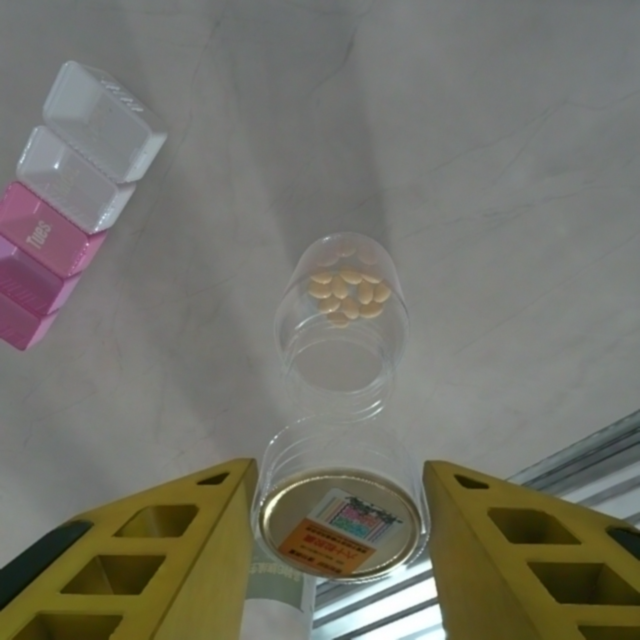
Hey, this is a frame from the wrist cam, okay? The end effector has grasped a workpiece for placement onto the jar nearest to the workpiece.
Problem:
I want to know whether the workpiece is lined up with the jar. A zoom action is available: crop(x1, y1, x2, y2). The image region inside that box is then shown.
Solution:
crop(210, 240, 570, 600)
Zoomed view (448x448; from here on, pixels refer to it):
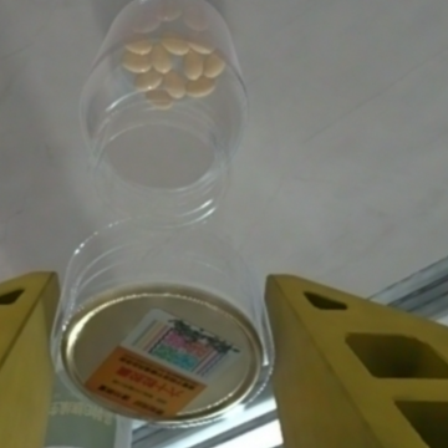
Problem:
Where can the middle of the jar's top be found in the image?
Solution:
[157, 180]
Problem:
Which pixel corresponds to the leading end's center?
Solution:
[161, 292]
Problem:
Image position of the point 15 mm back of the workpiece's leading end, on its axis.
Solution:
[160, 361]
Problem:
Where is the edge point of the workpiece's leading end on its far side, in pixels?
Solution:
[156, 357]
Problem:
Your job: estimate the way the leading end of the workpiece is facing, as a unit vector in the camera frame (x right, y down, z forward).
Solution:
[0.06, -0.43, 0.90]
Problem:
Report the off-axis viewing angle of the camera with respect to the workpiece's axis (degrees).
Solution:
47°
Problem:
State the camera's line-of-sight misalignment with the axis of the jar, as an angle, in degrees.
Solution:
35°
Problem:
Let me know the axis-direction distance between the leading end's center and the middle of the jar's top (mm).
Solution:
23 mm
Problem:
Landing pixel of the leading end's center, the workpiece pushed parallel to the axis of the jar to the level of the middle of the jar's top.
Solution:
[165, 218]
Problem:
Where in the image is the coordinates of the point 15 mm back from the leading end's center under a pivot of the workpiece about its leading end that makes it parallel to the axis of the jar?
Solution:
[157, 361]
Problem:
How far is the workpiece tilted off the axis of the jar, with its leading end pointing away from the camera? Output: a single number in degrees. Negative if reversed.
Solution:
0
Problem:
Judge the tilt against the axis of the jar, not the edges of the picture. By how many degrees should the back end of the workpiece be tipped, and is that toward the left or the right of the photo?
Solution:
2°, toward the left.
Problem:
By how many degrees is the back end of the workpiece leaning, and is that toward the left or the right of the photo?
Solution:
2°, toward the right.
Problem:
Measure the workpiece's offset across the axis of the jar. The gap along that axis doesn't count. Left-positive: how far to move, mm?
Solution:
3 mm
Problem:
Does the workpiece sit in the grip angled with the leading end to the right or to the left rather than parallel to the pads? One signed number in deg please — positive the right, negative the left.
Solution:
1
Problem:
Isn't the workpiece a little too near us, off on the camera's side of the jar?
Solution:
No
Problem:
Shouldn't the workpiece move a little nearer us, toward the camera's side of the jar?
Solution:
Yes
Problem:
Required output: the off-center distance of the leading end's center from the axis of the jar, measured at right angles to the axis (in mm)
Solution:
11 mm
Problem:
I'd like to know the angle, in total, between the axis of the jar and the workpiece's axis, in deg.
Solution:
2°
